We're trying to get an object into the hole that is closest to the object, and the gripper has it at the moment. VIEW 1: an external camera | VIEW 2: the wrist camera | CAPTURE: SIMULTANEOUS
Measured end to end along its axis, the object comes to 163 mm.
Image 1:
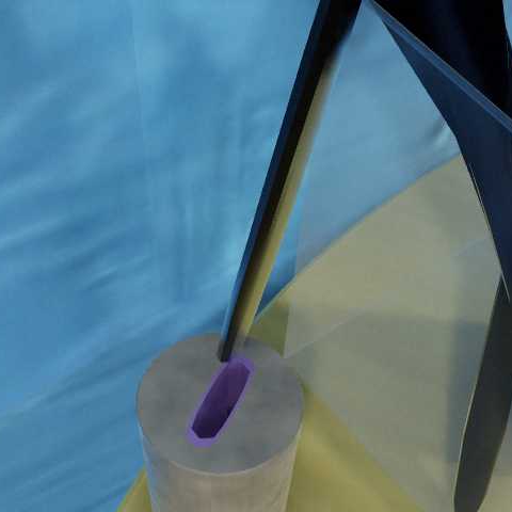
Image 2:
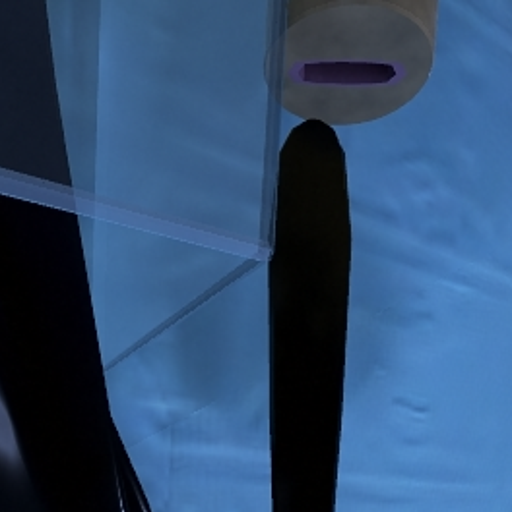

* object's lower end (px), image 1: [230, 349]
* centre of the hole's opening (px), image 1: [221, 399]
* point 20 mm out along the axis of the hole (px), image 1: [222, 331]
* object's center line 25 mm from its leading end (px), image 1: [259, 260]
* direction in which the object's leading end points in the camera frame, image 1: [-0.30, 0.43, 0.85]
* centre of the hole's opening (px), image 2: [346, 73]
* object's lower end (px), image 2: [313, 125]
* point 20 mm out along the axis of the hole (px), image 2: [339, 199]
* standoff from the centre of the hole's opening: 7.7 mm
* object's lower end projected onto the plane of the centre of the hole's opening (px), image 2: [316, 76]
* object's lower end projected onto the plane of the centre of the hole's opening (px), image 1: [229, 374]

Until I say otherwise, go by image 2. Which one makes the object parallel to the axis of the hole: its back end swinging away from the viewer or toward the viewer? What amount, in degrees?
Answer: 9° away

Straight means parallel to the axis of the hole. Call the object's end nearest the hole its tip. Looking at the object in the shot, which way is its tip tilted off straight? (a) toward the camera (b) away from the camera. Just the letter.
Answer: b

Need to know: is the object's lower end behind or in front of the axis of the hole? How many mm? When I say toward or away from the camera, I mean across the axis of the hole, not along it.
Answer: 0.5 mm behind

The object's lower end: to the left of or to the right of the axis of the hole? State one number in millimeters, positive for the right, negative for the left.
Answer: -5.1

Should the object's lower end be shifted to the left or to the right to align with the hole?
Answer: right

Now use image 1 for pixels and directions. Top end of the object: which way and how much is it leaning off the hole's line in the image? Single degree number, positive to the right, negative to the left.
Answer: 8°

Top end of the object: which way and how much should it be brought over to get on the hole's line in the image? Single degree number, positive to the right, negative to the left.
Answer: -8°
